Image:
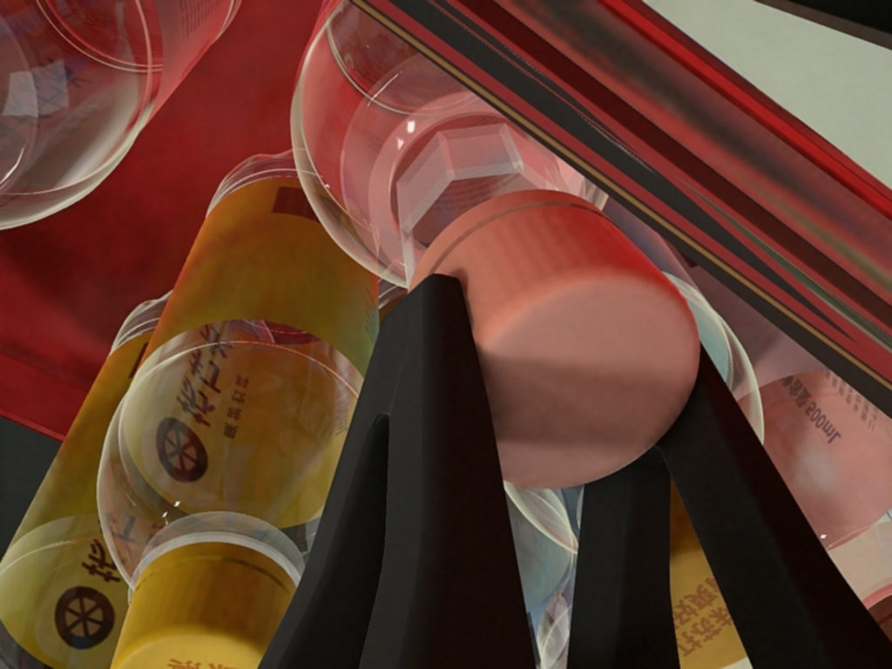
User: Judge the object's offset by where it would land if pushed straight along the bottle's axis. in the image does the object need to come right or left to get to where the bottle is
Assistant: left
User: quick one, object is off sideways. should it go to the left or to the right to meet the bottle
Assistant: to the left
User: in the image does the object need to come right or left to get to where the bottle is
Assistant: left
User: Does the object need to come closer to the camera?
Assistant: Yes.
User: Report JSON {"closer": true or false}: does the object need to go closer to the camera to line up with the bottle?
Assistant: {"closer": true}
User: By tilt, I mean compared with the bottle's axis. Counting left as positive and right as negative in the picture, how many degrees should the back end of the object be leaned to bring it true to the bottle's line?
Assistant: 11°
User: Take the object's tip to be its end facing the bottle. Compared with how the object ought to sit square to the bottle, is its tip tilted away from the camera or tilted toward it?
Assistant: Toward it
